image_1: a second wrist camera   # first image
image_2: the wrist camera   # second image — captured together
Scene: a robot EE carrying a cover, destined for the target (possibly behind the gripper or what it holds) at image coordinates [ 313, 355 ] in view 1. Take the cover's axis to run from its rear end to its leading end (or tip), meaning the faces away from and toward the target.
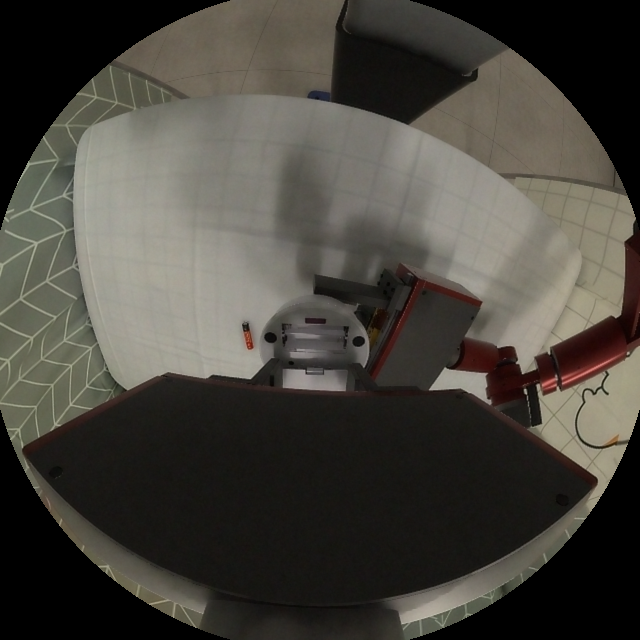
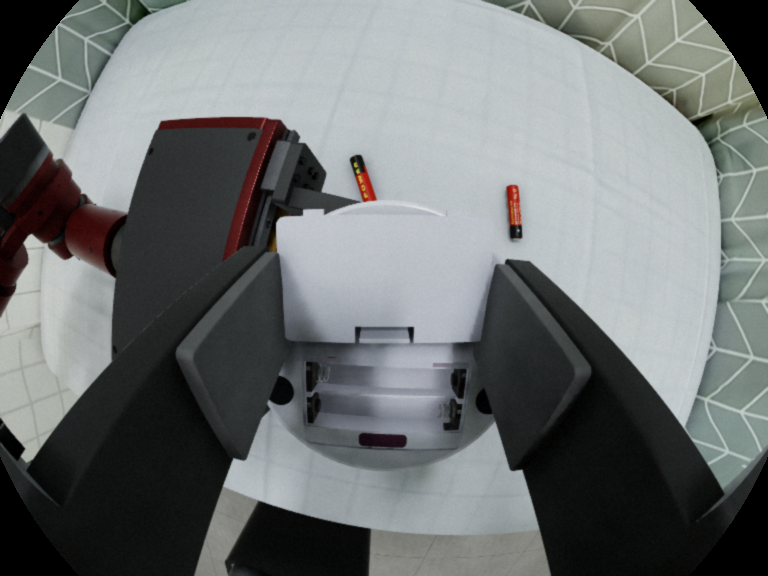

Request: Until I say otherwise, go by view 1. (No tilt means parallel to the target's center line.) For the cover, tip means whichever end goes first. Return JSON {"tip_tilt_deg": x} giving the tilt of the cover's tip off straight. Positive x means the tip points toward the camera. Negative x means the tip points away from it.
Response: {"tip_tilt_deg": -12}
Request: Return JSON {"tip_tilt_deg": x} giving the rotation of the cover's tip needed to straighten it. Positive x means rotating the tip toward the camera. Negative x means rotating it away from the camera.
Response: {"tip_tilt_deg": 12}
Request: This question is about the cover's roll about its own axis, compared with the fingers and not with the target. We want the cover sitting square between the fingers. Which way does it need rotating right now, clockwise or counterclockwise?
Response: It needs rotating clockwise, by 3°.
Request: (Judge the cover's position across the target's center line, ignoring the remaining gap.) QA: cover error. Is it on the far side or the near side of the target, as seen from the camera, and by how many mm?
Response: Far side, 9.3 mm
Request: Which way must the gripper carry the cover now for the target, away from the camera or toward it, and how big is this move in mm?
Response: Toward the camera, 9.3 mm.
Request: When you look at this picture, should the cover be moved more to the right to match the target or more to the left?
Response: left
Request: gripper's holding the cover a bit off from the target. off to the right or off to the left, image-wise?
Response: to the right
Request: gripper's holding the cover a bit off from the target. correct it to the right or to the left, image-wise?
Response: to the left
